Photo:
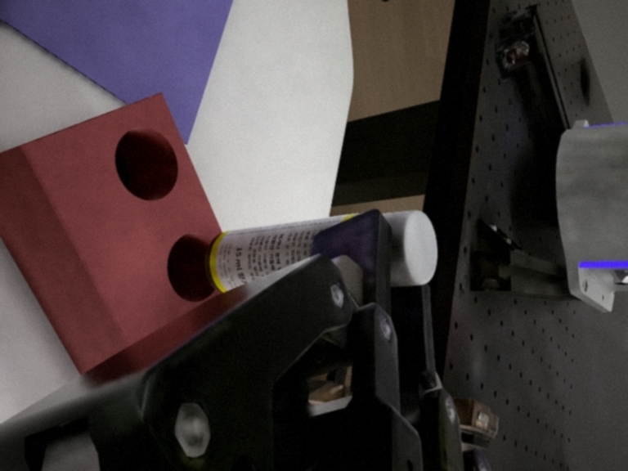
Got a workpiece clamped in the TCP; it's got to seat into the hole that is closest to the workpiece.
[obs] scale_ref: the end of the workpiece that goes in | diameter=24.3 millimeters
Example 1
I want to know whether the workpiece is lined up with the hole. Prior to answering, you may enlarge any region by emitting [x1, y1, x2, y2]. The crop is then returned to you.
[120, 50, 500, 430]
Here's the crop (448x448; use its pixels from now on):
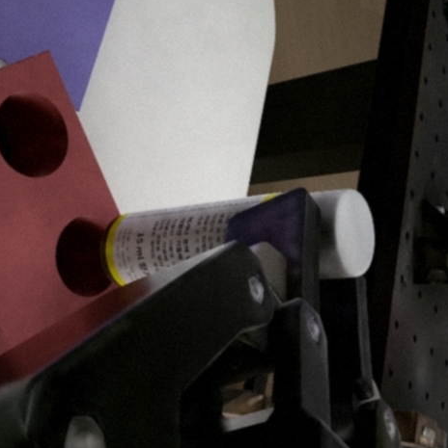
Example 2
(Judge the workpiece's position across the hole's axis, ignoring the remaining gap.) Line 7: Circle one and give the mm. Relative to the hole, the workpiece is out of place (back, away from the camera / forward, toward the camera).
Back, away from the camera, 4.9 mm
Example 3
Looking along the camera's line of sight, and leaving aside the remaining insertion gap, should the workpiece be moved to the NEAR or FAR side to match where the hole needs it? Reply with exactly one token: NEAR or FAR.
NEAR
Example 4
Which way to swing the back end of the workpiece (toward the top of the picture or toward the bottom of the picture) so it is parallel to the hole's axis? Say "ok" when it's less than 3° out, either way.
ok
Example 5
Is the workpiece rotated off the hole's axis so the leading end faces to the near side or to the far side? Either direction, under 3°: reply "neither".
neither
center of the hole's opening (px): (89, 255)
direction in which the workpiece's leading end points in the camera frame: [-0.79, 0.08, 0.60]
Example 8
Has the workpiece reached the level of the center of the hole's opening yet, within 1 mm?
no
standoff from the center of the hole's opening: 12.0 mm
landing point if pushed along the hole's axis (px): (100, 253)
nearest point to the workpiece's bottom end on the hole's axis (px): (115, 254)
